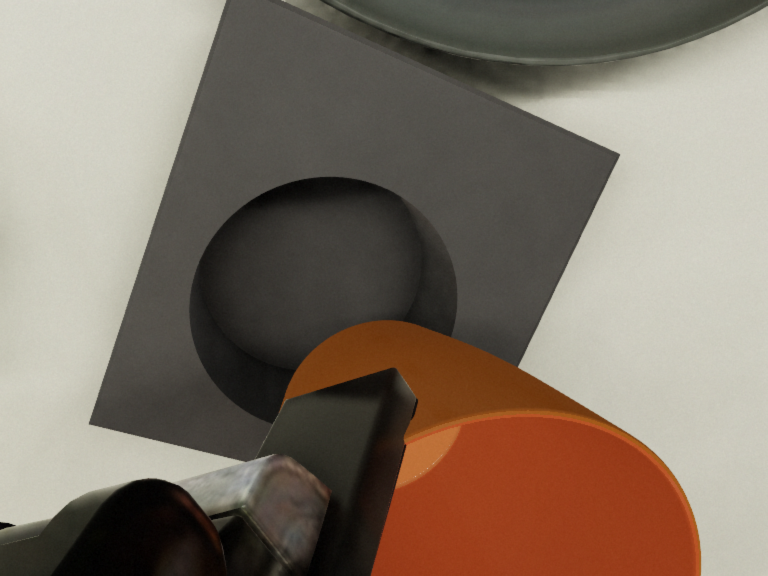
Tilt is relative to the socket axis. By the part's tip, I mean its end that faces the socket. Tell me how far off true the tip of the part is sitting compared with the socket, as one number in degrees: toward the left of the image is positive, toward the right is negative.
2°
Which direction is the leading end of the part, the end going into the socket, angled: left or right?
left
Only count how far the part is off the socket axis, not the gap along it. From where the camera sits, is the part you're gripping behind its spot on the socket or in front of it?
Behind
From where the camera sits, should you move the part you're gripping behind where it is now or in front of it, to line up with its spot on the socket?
In front
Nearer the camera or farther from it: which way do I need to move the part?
Nearer the camera.
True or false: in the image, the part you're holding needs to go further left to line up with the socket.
True
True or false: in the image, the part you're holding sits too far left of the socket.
False
